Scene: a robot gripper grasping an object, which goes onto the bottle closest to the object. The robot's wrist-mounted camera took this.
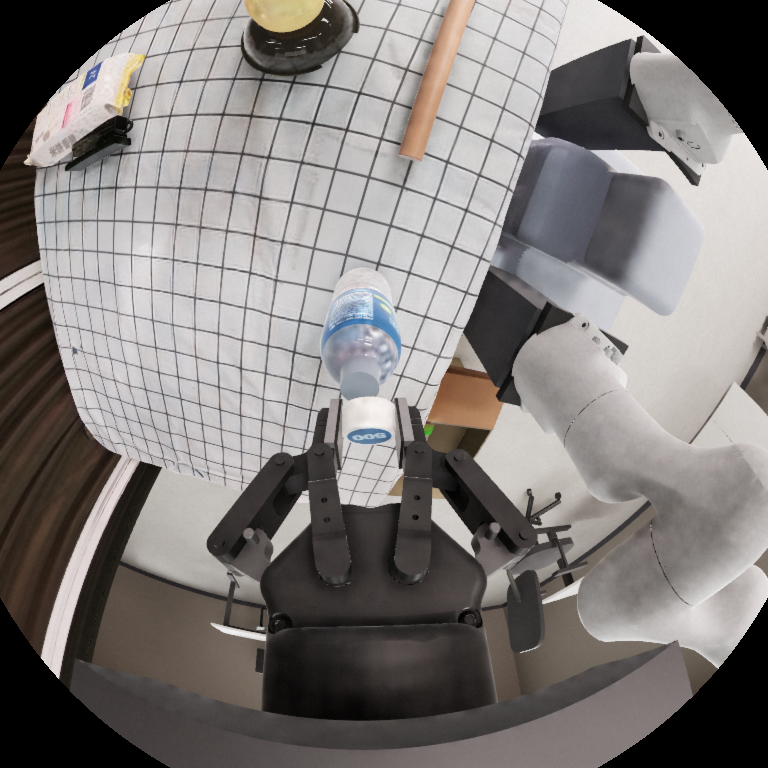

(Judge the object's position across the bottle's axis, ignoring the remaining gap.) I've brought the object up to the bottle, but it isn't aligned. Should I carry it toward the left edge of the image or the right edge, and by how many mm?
The left edge, 5 mm
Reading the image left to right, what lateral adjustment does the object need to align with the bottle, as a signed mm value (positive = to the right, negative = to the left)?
-5 mm
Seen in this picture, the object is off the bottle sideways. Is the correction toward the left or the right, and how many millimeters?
Toward the left, 5 mm
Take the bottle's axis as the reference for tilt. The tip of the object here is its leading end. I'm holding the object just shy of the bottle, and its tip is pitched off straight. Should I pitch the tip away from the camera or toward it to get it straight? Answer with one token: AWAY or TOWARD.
AWAY
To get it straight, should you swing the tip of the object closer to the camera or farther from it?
farther
